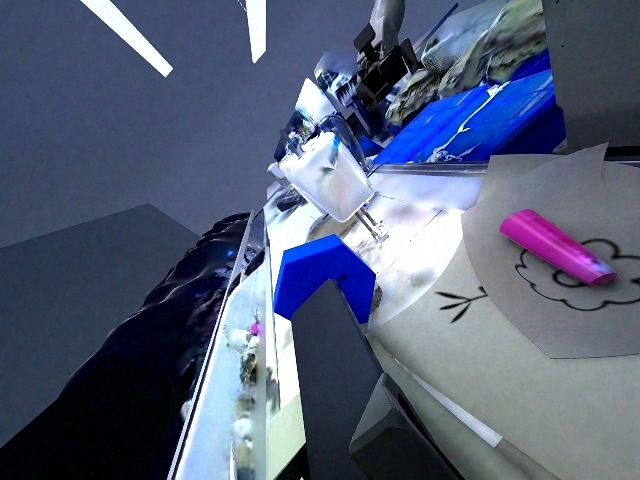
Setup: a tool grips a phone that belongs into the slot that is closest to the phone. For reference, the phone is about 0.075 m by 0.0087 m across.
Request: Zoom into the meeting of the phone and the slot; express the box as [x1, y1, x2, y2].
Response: [120, 130, 470, 480]
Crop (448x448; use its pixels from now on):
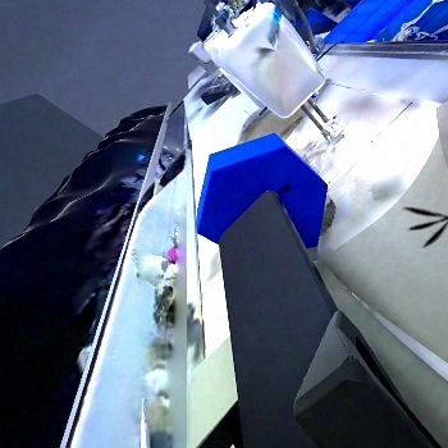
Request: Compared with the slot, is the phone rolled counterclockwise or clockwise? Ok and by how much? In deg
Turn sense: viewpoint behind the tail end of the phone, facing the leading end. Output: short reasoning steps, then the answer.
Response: Across its leading end, its midline runs from [223, 235] to [268, 191]
Matched to the slot, that would run from [223, 235] to [269, 191]
So it's rolled about 1° counterclockwise
=> 1° counterclockwise
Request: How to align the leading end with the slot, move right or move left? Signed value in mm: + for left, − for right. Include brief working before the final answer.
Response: Leading end at [245, 213], slot at [264, 208]
Gap along the axis ≈ 18.7 mm
Pushed straight in, it lands at [242, 202]
Its miss has a component of 18.8 px left
Scale that way ≈ 0.96 px/mm
Offset = 18.8 / 0.96 = 19.6 mm
=> -19.6
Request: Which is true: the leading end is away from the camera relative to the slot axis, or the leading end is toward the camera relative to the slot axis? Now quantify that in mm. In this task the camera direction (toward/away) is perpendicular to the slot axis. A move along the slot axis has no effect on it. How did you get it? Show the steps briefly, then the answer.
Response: Leading end at [245, 213], slot at [264, 208]
Gap along the axis ≈ 18.7 mm
Pushed straight in, it lands at [242, 202]
Its miss has a component of 14.2 px toward the camera
Scale that way ≈ 0.75 px/mm
Offset = 14.2 / 0.75 = 18.9 mm
=> 18.9 mm toward
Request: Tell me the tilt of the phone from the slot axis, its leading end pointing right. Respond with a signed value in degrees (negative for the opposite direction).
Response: 0
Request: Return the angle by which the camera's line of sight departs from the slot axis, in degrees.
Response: 41
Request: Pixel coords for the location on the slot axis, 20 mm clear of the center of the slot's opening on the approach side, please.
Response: [269, 221]
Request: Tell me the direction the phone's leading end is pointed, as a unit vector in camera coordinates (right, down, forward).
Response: [-0.23, -0.40, 0.89]
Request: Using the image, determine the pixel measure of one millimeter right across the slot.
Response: 0.9
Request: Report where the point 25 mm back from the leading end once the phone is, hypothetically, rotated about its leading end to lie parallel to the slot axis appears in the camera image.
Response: [251, 232]
